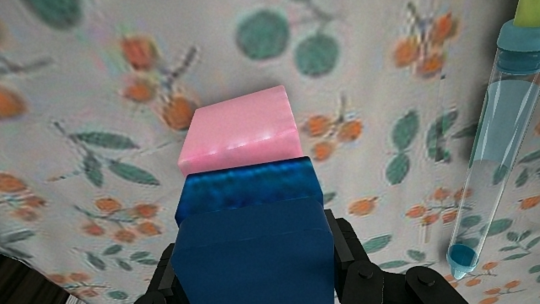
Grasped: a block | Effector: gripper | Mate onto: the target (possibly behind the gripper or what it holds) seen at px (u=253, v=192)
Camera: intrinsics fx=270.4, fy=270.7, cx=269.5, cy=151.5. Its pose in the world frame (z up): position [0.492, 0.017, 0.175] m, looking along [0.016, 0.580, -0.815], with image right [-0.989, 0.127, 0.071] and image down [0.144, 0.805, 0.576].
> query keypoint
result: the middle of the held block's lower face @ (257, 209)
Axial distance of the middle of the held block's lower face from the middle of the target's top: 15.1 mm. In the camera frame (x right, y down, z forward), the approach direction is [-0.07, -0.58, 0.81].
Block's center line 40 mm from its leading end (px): (261, 270)
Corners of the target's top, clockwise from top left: (174, 163), (297, 131), (317, 215), (219, 238)
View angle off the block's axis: 42°
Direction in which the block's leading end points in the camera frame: [-0.08, -0.50, 0.86]
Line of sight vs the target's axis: 44°
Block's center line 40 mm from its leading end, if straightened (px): (260, 275)
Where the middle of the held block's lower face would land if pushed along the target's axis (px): (256, 191)
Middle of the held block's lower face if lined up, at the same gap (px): (253, 210)
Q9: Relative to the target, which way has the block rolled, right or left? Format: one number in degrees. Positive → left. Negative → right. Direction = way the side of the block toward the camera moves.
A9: -8
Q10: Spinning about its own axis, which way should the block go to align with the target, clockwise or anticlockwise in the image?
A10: It should go anticlockwise.
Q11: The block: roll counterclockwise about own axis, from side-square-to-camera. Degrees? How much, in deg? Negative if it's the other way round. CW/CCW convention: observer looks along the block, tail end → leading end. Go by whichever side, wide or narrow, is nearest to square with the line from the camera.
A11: 6
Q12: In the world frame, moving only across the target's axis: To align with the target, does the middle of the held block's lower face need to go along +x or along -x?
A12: +x
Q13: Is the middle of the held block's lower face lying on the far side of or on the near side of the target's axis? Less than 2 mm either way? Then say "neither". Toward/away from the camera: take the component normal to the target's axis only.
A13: neither
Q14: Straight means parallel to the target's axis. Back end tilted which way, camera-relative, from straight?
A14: Toward the camera.
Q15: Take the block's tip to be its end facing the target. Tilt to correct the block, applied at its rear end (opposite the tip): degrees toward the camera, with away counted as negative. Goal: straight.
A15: -5°
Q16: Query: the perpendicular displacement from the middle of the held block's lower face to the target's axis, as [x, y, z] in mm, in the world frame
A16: [2.3, 0.5, 0.0]
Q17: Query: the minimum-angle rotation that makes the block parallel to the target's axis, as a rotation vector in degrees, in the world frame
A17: [-5, 1, 0]
